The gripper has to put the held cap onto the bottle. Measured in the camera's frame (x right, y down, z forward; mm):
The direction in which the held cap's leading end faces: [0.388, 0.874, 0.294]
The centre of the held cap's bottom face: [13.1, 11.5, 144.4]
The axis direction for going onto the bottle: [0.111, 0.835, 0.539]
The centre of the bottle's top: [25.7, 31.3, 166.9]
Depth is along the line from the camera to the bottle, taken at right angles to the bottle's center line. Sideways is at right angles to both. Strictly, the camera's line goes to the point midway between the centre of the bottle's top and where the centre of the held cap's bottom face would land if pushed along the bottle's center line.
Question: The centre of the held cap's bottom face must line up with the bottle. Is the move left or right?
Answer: Right
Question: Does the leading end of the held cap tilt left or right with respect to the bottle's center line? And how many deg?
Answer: 17 degrees right
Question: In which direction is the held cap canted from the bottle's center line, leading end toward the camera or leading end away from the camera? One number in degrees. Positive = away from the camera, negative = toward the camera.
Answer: -13
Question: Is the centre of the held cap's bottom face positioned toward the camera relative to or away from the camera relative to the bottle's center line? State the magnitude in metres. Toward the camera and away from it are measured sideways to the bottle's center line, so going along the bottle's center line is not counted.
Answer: 0.0088 m toward
